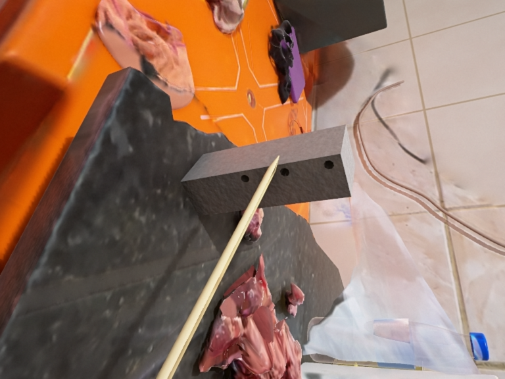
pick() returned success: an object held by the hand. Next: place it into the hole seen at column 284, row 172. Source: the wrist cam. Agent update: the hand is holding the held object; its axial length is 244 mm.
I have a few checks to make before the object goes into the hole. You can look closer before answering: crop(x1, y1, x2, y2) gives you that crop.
crop(210, 100, 310, 200)
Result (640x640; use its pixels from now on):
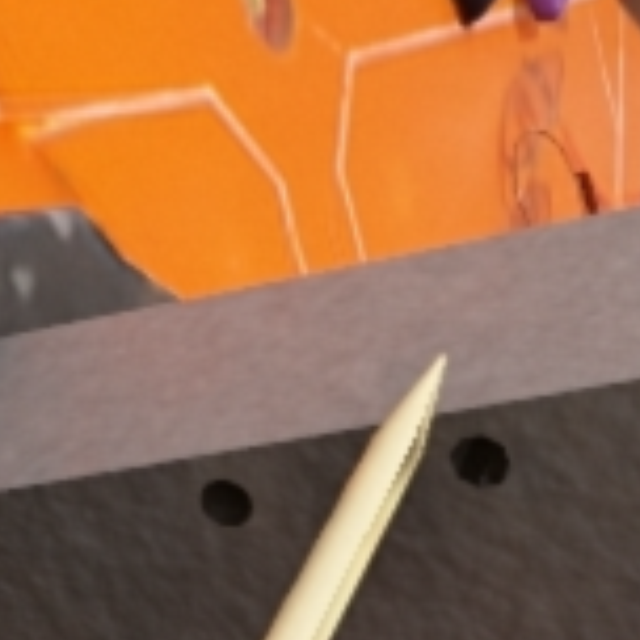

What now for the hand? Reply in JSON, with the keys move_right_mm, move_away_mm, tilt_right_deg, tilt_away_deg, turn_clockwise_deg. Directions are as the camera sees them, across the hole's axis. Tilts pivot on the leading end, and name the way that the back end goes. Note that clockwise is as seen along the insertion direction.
{"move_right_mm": 7.5, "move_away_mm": 9.9, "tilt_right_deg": 1, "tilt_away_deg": -5, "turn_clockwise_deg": 0}
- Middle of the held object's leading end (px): (442, 358)
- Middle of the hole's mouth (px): (480, 461)
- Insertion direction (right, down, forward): [0.28, -0.55, 0.79]
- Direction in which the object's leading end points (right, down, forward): [0.33, -0.60, 0.73]
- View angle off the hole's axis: 33 degrees
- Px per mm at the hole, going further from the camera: 8.4
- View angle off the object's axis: 36 degrees
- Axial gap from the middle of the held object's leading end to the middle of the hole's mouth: 1 mm
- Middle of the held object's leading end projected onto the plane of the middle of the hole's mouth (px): (444, 353)
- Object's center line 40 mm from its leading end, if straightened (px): (335, 584)
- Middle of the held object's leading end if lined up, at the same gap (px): (478, 466)
